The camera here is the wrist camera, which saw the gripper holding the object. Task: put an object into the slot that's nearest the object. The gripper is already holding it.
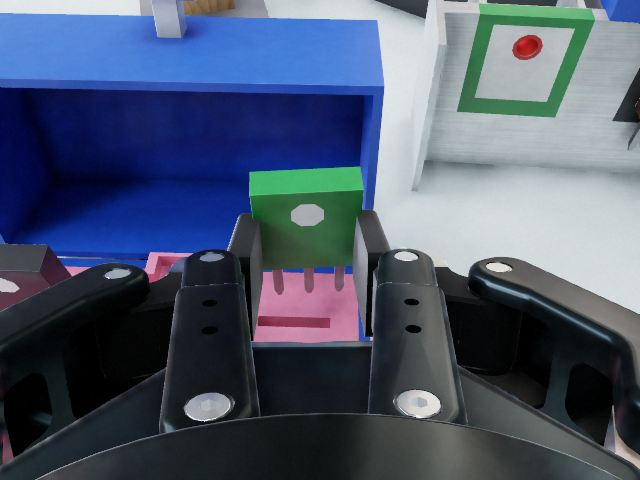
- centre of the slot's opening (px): x=294, y=322
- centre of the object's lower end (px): x=309, y=292
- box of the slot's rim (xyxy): [258, 315, 330, 328]
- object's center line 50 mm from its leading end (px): x=306, y=190
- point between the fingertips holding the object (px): x=307, y=242
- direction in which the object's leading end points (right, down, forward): [0.00, 0.62, 0.78]
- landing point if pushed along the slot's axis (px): x=309, y=304
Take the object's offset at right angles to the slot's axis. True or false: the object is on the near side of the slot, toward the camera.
False
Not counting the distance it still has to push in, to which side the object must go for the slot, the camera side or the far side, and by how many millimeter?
To the camera side, 6.7 mm.
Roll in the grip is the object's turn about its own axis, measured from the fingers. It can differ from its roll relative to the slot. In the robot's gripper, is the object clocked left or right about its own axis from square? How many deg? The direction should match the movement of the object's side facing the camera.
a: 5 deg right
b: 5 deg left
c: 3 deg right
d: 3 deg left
c
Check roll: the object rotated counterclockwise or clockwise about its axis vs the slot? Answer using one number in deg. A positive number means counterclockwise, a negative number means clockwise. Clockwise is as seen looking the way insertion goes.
6
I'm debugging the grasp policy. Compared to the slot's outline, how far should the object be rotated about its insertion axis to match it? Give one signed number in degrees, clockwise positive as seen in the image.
6°
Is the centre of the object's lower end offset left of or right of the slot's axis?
right
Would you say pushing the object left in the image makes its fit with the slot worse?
No
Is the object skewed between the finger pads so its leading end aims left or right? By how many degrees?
right, 1 deg
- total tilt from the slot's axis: 0 deg
